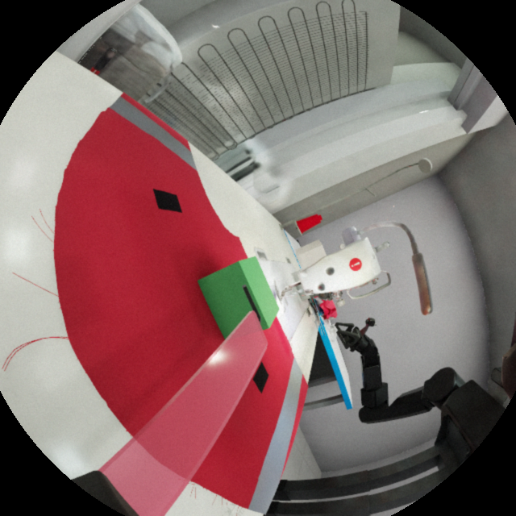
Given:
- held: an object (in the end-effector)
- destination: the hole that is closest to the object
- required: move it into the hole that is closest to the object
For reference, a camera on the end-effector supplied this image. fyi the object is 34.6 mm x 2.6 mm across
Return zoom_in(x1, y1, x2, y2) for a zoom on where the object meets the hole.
zoom_in(130, 270, 350, 490)
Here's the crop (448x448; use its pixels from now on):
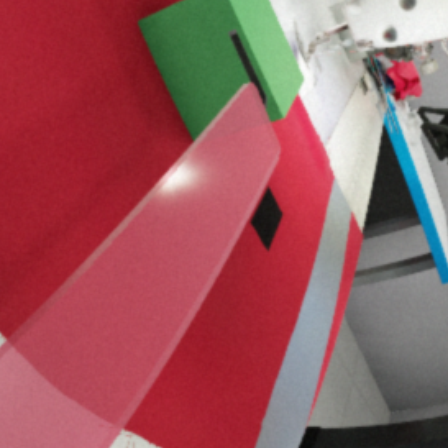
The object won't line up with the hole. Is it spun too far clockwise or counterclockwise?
It's spun 5° too far clockwise.
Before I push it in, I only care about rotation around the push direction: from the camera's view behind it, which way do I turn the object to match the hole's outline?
Counterclockwise
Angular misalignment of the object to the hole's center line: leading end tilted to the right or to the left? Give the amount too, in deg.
Right, 2°
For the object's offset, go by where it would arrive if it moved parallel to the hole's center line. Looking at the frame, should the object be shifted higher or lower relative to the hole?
Higher
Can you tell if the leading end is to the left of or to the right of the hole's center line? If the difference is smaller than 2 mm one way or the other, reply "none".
Right
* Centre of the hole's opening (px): (249, 70)
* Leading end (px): (266, 119)
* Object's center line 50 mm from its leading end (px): (213, 200)
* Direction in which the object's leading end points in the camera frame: [0.30, -0.17, 0.94]
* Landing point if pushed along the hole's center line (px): (282, 92)
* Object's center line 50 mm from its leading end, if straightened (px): (219, 191)
